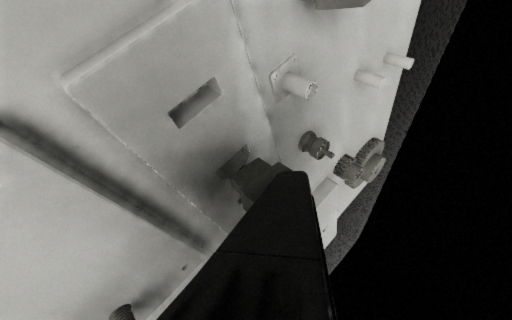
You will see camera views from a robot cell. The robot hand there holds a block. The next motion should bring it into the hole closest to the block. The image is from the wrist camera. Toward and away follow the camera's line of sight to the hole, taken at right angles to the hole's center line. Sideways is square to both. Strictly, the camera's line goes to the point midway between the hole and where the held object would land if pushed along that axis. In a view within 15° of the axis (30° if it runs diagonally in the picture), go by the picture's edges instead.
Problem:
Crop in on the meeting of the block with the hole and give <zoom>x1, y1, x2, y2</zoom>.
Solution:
<zoom>180, 110, 280, 210</zoom>
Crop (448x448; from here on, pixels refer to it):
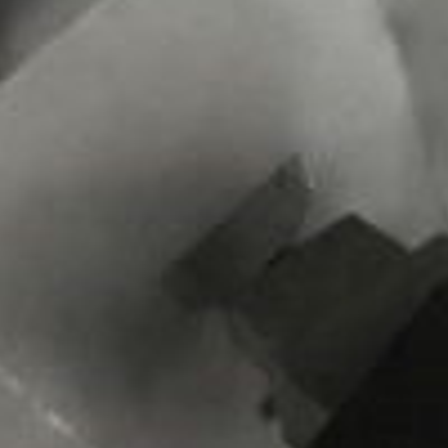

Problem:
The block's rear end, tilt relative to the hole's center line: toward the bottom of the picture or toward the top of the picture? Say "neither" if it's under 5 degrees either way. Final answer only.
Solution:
neither

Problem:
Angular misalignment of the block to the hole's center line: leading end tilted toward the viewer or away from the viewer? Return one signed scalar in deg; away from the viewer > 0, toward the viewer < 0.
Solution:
5

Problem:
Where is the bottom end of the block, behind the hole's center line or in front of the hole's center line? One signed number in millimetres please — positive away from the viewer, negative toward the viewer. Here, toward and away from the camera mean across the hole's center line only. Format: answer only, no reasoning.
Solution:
0

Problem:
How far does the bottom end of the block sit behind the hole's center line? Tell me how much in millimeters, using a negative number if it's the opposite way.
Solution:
0
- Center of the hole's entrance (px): (245, 242)
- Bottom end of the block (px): (293, 283)
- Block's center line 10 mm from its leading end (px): (361, 335)
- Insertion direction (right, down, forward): [-0.67, -0.49, 0.56]
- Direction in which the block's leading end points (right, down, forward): [-0.65, -0.44, 0.62]
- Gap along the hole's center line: 8 mm
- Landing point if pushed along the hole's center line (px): (243, 242)
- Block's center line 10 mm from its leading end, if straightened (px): (363, 340)
